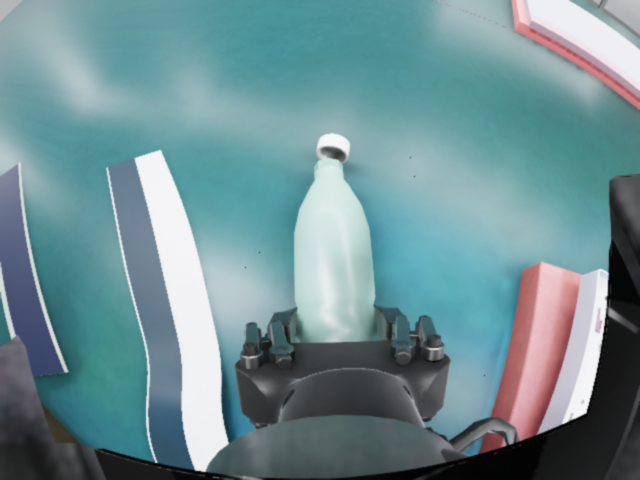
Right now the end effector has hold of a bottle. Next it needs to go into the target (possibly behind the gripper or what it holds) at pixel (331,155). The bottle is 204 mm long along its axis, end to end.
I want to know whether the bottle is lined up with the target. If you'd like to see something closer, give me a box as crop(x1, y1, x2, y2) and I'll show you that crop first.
crop(230, 110, 390, 270)
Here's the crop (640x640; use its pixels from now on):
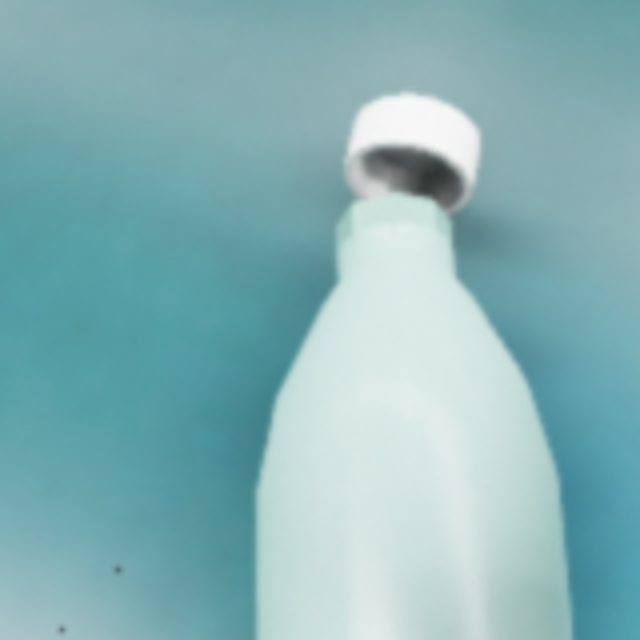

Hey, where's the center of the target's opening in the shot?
(407, 181)

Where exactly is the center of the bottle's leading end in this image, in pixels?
(393, 224)

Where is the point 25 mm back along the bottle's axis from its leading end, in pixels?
(398, 322)

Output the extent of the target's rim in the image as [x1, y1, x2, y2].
[353, 147, 463, 213]

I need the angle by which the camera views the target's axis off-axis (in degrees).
55

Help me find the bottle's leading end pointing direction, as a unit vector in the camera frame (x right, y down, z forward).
[-0.03, -0.94, 0.34]

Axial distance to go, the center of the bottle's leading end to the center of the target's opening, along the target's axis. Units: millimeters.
18 mm

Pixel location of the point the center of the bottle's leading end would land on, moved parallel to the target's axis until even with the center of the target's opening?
(407, 160)

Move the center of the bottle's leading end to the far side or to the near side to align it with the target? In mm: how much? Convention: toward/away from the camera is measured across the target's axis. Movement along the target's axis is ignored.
8 mm to the far side

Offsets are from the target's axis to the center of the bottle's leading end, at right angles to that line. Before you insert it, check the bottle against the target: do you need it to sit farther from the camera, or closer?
Farther

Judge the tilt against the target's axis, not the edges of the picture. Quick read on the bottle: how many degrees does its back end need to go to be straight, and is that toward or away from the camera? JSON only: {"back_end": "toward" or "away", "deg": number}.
{"back_end": "away", "deg": 2}

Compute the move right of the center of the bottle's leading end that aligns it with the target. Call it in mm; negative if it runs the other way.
1

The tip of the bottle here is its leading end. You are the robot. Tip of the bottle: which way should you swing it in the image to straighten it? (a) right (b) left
a

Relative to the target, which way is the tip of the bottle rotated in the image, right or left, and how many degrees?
Left, 13 degrees
